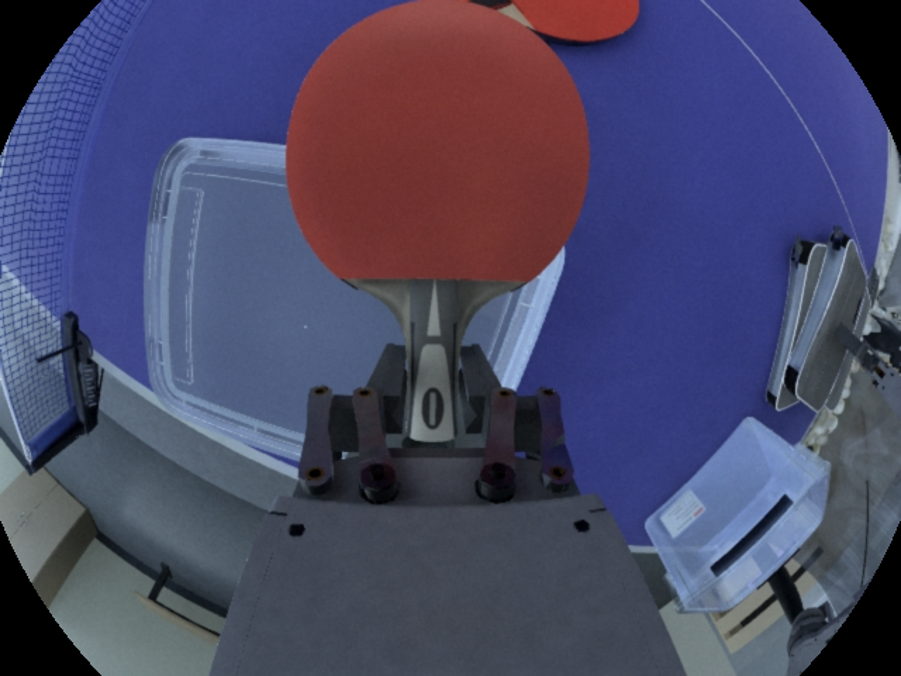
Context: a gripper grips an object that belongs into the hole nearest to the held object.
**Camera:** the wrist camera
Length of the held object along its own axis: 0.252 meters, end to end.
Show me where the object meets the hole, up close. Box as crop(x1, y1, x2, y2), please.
crop(290, 240, 550, 500)
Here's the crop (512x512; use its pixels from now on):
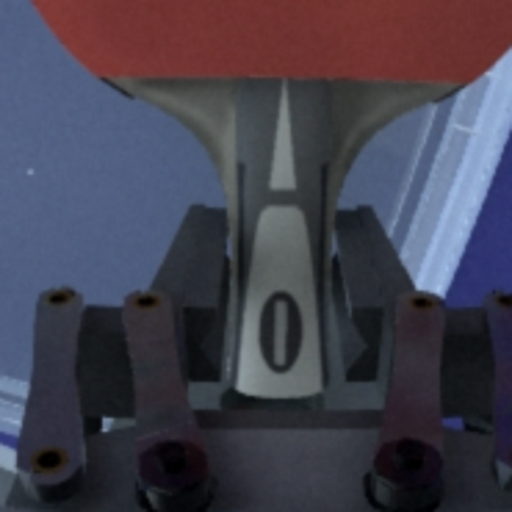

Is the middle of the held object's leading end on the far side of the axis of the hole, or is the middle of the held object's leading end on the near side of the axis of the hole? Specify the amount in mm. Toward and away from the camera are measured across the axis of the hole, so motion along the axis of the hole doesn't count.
1.6 mm to the near side

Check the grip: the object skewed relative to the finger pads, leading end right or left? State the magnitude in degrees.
0°

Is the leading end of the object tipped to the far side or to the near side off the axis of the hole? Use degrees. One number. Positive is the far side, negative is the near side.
+4

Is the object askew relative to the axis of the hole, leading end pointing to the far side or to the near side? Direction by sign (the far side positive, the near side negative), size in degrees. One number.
+4

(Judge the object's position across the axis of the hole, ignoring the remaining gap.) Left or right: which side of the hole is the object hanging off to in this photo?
right
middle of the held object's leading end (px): [279, 375]
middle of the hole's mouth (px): [272, 401]
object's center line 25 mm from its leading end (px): [280, 313]
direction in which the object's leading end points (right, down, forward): [-0.04, 0.92, 0.40]
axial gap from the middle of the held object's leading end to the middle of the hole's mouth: 11.9 mm
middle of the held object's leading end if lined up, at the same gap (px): [271, 373]
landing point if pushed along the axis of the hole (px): [279, 404]
